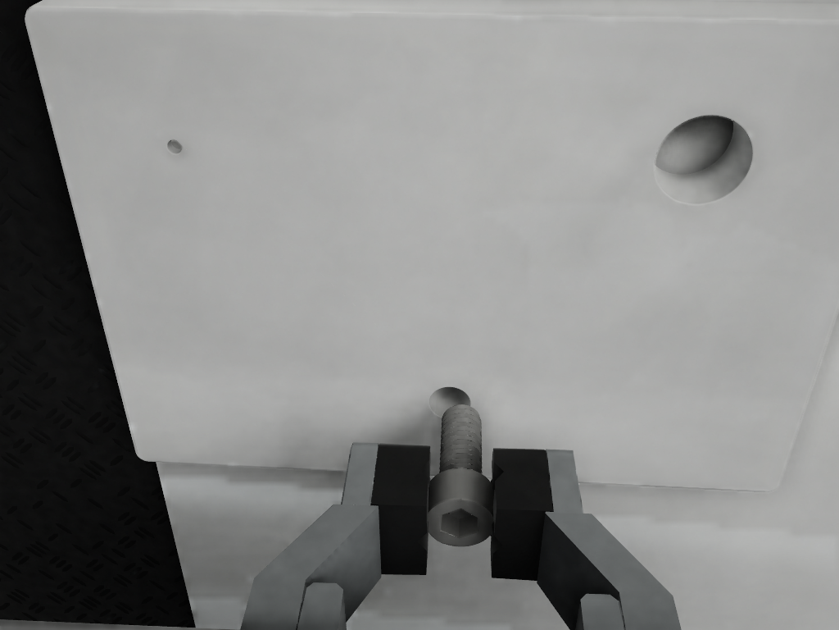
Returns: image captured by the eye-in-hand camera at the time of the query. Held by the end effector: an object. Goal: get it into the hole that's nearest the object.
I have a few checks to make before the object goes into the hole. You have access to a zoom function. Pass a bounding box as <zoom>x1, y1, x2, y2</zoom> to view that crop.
<zoom>360, 300, 590, 530</zoom>
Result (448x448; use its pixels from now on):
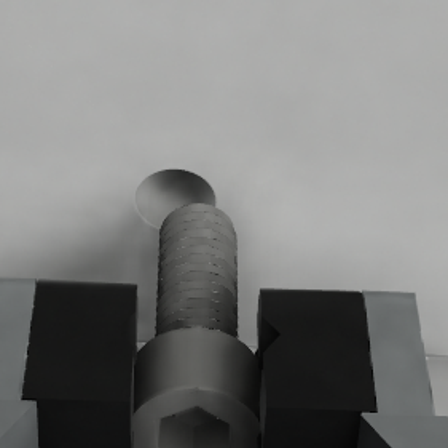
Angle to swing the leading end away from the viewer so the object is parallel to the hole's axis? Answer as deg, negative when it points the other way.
1
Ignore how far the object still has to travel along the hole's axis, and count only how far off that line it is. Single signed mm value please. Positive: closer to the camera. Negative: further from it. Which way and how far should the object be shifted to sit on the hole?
-3.2
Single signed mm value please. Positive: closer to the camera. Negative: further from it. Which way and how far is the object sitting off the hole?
3.2
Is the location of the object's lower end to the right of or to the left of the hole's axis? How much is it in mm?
2.7 mm right
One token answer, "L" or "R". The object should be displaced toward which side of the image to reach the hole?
L
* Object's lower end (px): (198, 232)
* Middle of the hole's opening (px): (175, 201)
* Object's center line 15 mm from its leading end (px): (196, 334)
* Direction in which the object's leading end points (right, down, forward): [0.05, -0.57, 0.82]
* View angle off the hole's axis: 40°
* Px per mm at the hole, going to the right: 8.8
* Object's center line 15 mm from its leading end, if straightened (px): (194, 331)
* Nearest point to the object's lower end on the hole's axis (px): (172, 253)
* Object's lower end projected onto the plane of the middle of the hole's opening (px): (200, 181)
